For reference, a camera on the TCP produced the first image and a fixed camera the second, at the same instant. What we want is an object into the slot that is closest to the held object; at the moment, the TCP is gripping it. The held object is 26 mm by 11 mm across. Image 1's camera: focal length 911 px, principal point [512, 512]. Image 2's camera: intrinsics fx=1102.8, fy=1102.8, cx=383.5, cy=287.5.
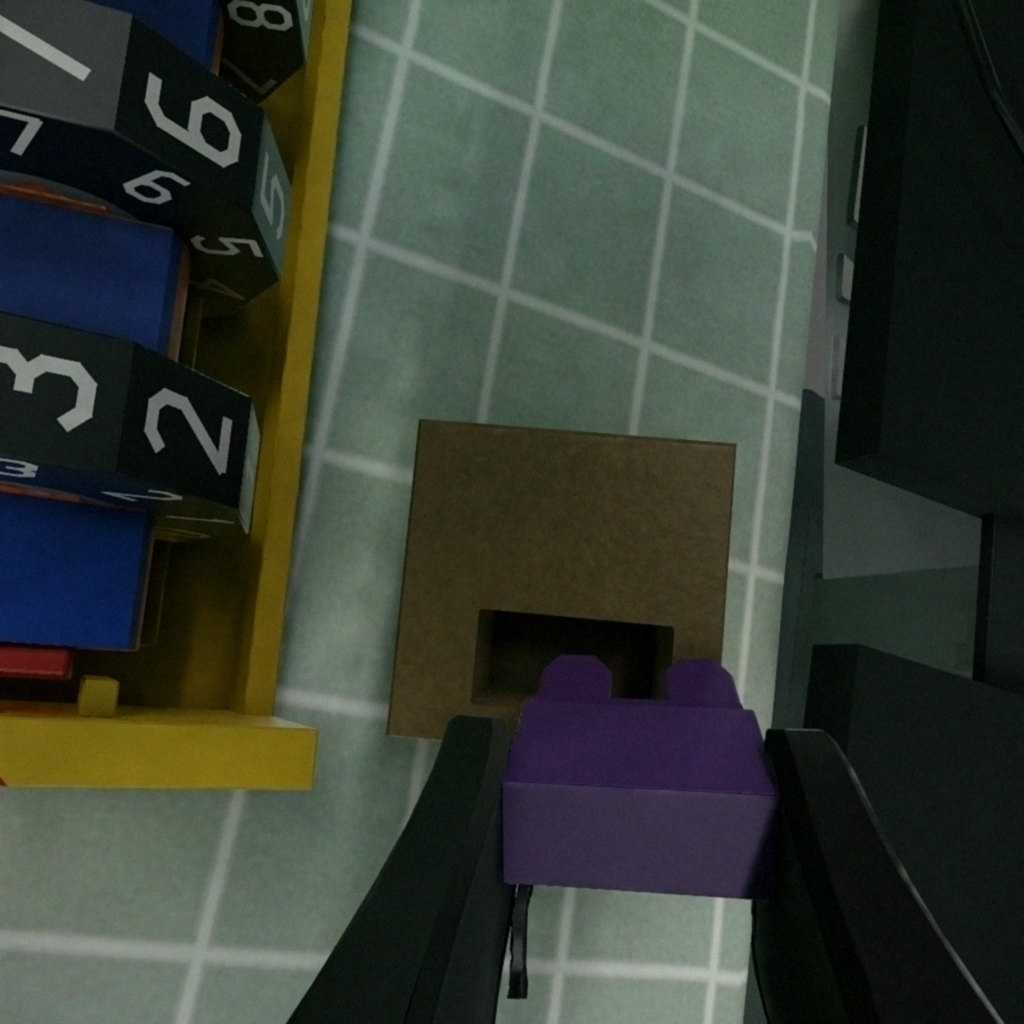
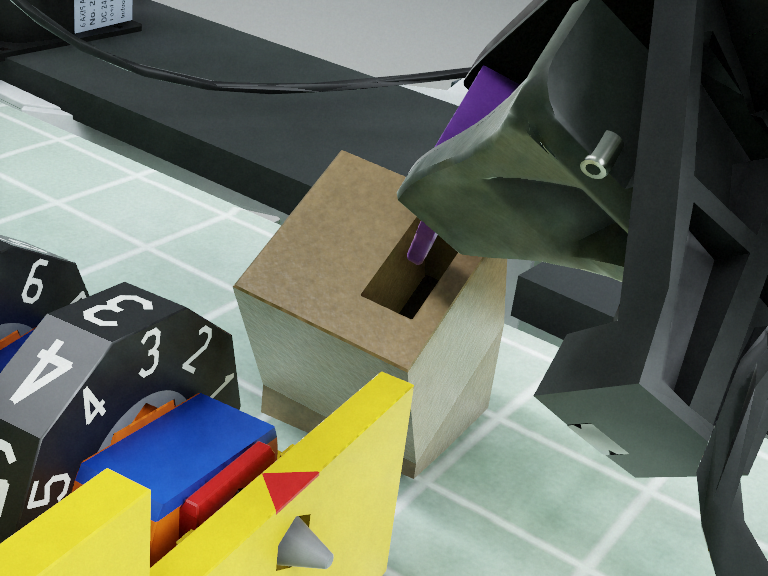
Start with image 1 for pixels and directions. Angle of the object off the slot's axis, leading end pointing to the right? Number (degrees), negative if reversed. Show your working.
Leading end at [636, 668]
30 mm back along its center line: [637, 760]
If it were straight, that would be at [656, 685]
The difference has a component of 19.1 px to the left
At about 9.01 px/mm, that's 19.1 / 9.01 = 2.1 mm
Its back end leans asin(2.1 / 30) = 4° that way, so its leading end points to the right
Final answer: 4

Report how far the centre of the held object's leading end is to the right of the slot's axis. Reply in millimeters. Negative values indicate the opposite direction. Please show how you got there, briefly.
Leading end at [636, 668], slot at [572, 665]
Gap along the axis ≈ 3.3 mm
Pushed straight in, it lands at [635, 667]
Its miss has a component of 62.9 px to the right
Scale that way ≈ 6.78 px/mm
Offset = 62.9 / 6.78 = 9.3 mm
Final answer: 9.3

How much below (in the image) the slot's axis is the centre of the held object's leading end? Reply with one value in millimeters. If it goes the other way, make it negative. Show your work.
Leading end at [636, 668], slot at [572, 665]
Gap along the axis ≈ 3.3 mm
Pushed straight in, it lands at [635, 667]
Its miss has a component of 1.4 px toward the bottom of the picture
Scale that way ≈ 6.83 px/mm
Offset = 1.4 / 6.83 = 0.2 mm
Final answer: 0.2

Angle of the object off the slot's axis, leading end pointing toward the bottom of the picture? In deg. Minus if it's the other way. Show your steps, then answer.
Leading end at [636, 668]
30 mm back along its center line: [637, 760]
If it were straight, that would be at [656, 685]
The difference has a component of 76.3 px toward the bottom of the picture
At about 9.11 px/mm, that's 76.3 / 9.11 = 8.4 mm
Its back end leans asin(8.4 / 30) = 16° that way, so its leading end points toward the top of the picture
Final answer: -16

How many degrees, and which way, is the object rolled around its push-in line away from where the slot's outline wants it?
4° counterclockwise.

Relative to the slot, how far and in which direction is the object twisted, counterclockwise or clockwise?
It's twisted 4° counterclockwise.
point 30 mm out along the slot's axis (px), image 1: [572, 681]
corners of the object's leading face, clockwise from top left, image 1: [554, 652], [721, 658], [720, 684], [554, 678]
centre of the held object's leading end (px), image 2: [433, 225]
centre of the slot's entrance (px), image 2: [417, 262]
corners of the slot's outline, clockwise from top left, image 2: [422, 208], [473, 230], [412, 320], [359, 295]
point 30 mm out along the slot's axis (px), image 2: [412, 181]
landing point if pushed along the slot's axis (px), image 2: [434, 234]

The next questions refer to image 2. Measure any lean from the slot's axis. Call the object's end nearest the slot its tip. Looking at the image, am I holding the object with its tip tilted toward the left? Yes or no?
Yes

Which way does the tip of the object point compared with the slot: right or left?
Left
